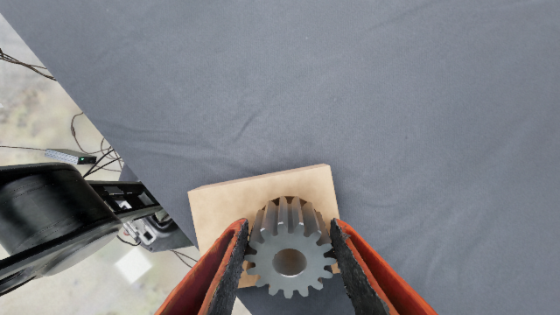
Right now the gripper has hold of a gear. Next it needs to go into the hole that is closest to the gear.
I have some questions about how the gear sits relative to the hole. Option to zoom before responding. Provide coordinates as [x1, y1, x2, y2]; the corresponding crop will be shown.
[230, 130, 360, 260]
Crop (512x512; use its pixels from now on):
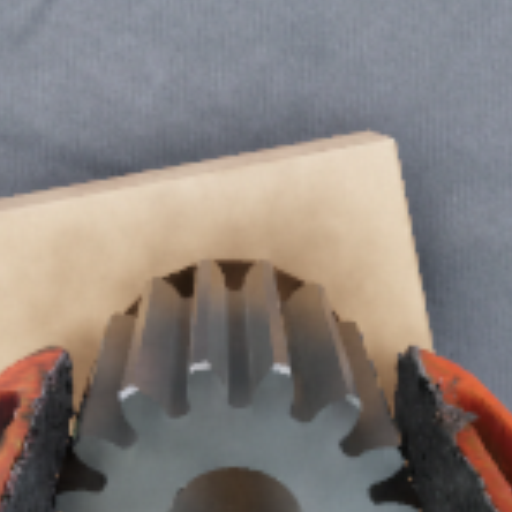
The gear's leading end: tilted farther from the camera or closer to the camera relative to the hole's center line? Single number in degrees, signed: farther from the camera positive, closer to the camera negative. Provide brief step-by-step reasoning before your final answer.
If it were straight, the gear would be seen about 25° from end-on
It's seen about 37° from end-on
Its back end leans 37 - 25 = 12° farther from the camera, so its leading end points closer to the camera
Final answer: -12
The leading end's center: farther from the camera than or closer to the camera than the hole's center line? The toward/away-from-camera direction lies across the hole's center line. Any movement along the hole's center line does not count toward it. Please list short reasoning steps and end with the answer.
Leading end at [231, 383], hole at [230, 389]
Gap along the axis ≈ 10.1 mm
Pushed straight in, it lands at [230, 356]
Its miss has a component of 33.0 px closer to the camera
Scale that way ≈ 5.88 px/mm
Offset = 33.0 / 5.88 = 5.6 mm
Final answer: Closer
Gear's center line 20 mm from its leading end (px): [234, 488]
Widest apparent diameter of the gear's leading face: 277 px
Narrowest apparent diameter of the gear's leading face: 241 px
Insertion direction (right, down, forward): [0.04, -0.03, 1.00]
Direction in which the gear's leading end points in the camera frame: [0.03, -0.24, 0.97]
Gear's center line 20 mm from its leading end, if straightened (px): [232, 456]
